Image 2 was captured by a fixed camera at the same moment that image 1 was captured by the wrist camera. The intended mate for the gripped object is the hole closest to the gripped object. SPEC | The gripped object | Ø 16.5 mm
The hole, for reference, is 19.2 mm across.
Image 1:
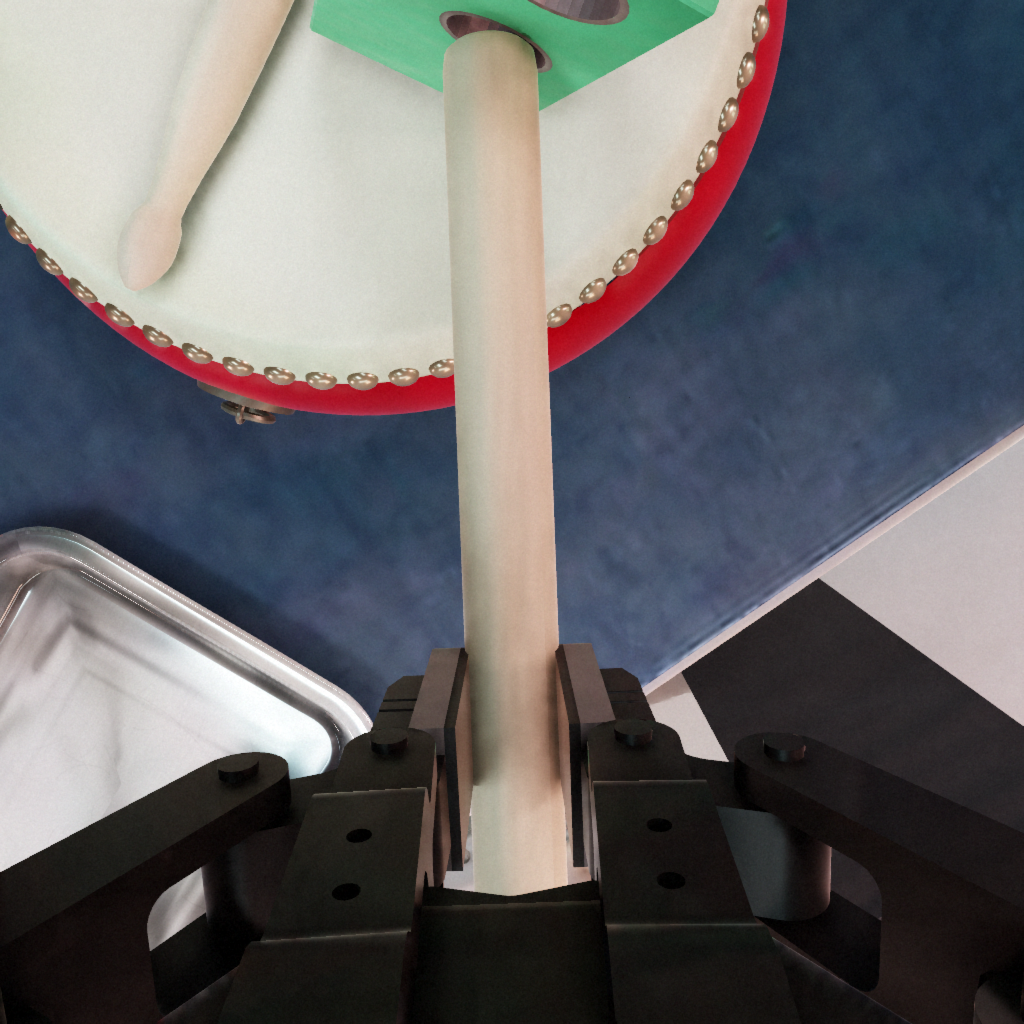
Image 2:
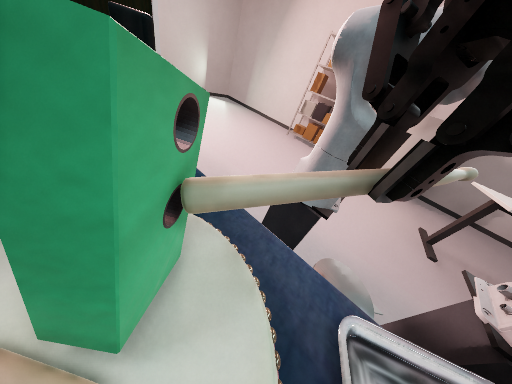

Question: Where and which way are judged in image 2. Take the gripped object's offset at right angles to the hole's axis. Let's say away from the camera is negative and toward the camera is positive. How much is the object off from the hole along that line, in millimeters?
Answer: +5.4 mm
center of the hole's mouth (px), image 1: (496, 43)
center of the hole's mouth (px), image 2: (176, 205)
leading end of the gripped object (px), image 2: (182, 196)
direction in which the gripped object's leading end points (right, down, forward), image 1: [-0.04, -1.00, -0.01]
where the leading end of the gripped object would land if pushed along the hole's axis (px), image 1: (494, 28)
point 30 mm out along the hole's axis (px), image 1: (440, 204)
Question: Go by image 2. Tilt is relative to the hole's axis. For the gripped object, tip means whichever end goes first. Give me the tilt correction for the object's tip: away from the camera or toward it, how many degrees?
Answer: Away from the camera, 8°
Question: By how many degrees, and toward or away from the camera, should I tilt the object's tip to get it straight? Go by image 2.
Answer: 8 degrees, away from the camera.
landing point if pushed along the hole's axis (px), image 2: (176, 194)
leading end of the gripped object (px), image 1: (489, 45)
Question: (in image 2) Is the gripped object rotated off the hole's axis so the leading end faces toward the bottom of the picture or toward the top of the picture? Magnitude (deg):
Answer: 23° down
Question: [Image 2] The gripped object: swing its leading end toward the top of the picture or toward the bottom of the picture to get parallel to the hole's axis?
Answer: up
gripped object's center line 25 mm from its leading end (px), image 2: (238, 192)
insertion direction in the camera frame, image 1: [0.35, -0.92, -0.16]
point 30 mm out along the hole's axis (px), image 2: (237, 223)
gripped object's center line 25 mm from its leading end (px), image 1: (494, 189)
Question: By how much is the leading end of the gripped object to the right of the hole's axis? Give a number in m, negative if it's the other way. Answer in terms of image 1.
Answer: -0.0010
